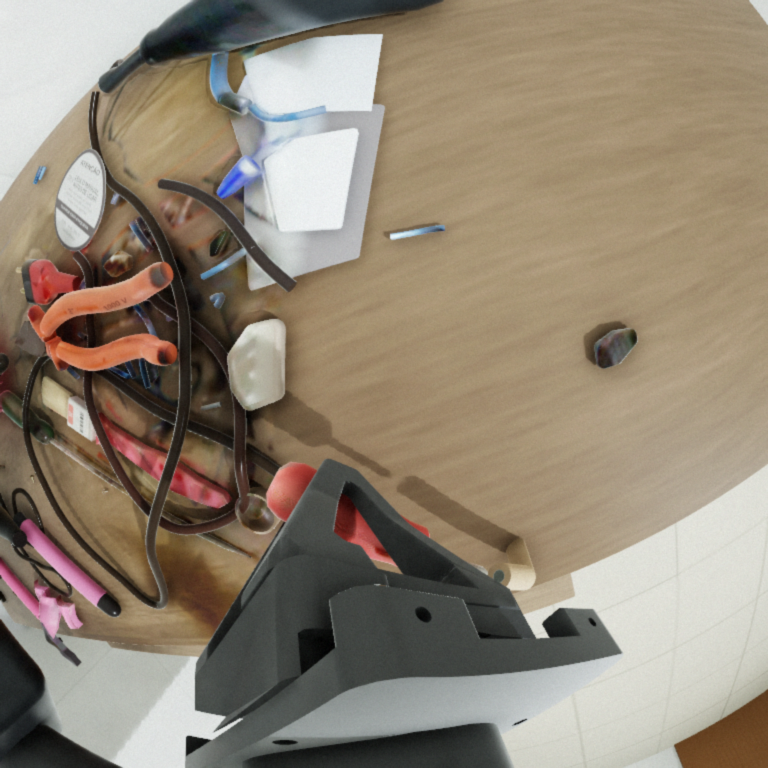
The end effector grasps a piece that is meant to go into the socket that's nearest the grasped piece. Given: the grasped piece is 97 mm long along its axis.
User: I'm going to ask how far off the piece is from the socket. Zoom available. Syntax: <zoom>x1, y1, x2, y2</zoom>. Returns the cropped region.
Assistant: <zoom>430, 530, 530, 630</zoom>
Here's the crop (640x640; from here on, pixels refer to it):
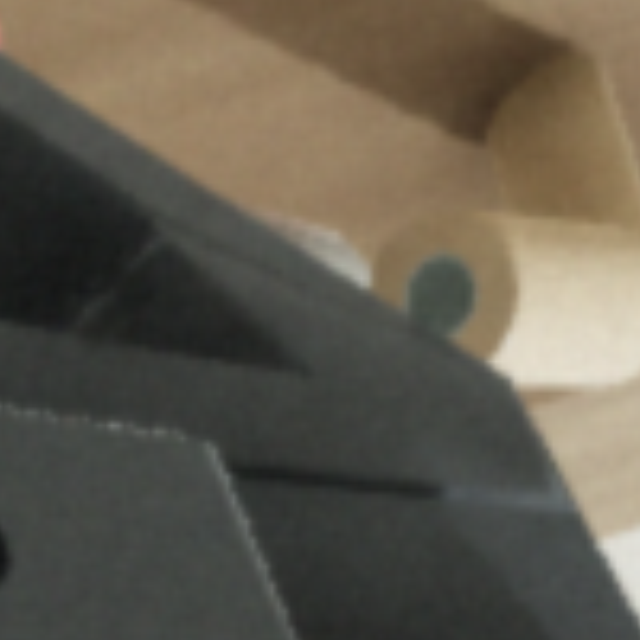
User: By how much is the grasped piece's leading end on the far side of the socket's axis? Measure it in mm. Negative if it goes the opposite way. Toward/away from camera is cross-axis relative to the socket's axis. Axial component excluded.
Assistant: +2.7
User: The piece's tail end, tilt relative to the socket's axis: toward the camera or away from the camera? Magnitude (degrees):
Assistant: Unclear from this view: probably between 9.0° toward and 31.0° away. A closer look or another angle would help.
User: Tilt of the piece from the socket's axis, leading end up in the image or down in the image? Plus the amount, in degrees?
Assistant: Can't tell exactly from this view: probably between 1.0° down and 41.0° down. A closer look or another angle would help.
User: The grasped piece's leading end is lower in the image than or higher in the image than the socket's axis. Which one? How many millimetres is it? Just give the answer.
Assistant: higher, 0.7 mm
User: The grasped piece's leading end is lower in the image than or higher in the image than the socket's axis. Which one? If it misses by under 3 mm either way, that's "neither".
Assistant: neither
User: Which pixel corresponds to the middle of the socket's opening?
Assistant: (440, 296)
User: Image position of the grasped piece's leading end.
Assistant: (364, 281)
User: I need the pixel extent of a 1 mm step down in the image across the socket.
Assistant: 14.3
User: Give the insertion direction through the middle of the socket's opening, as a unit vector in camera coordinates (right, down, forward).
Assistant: [0.73, 0.41, 0.54]
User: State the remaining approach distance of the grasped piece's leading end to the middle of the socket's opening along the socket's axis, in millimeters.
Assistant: 5.6 mm
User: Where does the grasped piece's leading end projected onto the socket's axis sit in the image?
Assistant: (397, 294)
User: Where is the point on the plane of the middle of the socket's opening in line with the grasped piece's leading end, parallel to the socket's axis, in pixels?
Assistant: (408, 284)
